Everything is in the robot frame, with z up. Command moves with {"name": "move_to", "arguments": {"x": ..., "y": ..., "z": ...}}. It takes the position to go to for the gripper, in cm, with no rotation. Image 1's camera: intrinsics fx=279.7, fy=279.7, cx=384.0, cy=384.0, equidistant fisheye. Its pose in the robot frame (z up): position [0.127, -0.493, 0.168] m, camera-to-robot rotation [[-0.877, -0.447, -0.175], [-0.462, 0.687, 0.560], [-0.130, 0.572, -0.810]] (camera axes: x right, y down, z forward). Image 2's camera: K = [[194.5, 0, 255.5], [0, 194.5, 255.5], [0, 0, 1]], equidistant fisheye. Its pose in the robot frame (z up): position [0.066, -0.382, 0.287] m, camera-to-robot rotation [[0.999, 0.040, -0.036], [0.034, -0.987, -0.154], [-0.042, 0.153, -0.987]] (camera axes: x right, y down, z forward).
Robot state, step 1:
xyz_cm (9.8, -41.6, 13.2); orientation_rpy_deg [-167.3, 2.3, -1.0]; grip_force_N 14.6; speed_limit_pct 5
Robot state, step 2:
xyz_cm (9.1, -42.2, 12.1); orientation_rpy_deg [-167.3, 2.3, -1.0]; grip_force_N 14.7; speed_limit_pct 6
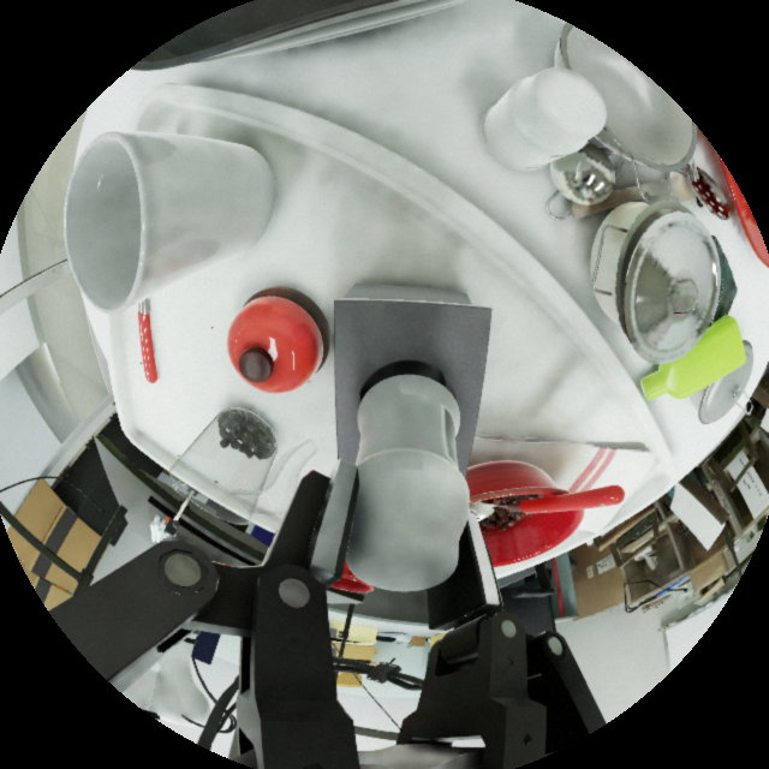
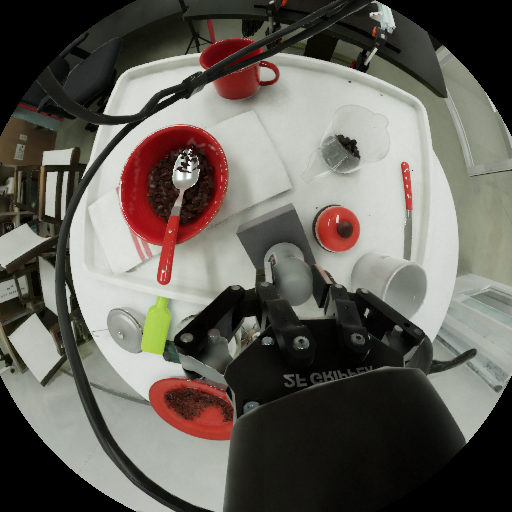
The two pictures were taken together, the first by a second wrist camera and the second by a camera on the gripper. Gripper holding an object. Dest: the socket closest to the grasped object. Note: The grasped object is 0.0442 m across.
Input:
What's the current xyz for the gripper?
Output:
(9.1, -42.2, 12.1)
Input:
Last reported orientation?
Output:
[-167.3, 2.3, -1.0]
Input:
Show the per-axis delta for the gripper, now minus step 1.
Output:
(-0.7, -0.6, -1.1)
